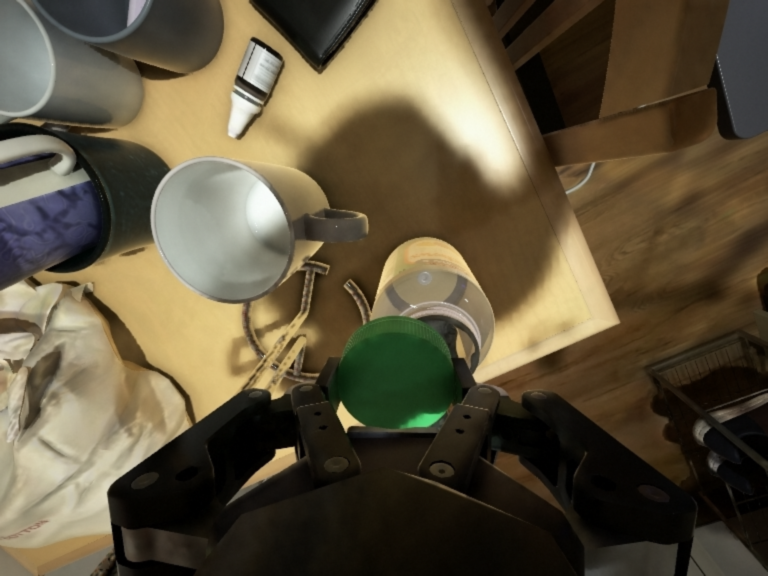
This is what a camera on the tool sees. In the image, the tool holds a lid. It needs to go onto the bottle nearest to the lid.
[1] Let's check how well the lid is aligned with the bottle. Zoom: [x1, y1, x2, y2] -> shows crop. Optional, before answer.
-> [270, 220, 540, 490]
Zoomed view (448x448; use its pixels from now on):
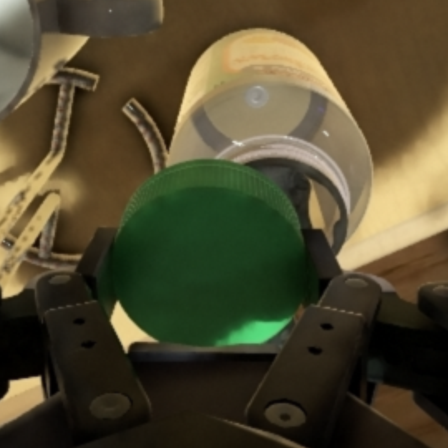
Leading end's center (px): [209, 241]
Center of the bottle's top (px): [273, 224]
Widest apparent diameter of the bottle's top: 149 px
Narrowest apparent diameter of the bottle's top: 130 px
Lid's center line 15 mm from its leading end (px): [208, 268]
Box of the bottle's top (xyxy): [200, 156, 348, 287]
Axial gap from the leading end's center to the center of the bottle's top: 6 mm
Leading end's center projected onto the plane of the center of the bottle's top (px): [210, 231]

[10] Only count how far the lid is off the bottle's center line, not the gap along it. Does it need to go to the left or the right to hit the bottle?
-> right

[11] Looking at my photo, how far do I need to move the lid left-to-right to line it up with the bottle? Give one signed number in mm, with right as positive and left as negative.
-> +21 mm

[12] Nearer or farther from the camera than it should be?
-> farther

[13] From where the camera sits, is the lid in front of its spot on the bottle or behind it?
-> behind

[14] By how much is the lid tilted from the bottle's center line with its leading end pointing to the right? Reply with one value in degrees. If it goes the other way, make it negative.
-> -1
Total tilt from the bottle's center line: 1°
